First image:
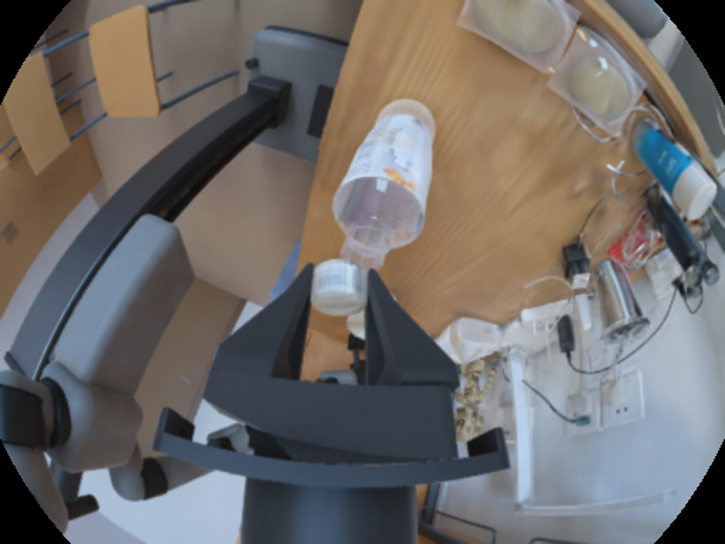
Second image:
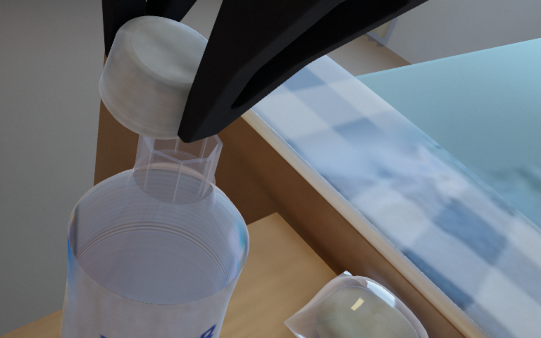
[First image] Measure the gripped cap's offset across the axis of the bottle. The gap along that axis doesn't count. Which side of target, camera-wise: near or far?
Far.
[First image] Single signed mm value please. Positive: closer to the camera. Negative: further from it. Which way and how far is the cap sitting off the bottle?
-6.3
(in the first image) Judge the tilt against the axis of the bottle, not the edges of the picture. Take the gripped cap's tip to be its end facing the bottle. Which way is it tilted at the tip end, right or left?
left
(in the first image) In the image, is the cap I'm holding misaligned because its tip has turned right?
No
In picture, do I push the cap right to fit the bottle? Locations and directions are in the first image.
Yes
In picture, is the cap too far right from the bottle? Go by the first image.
No
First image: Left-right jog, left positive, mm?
-8.2 mm
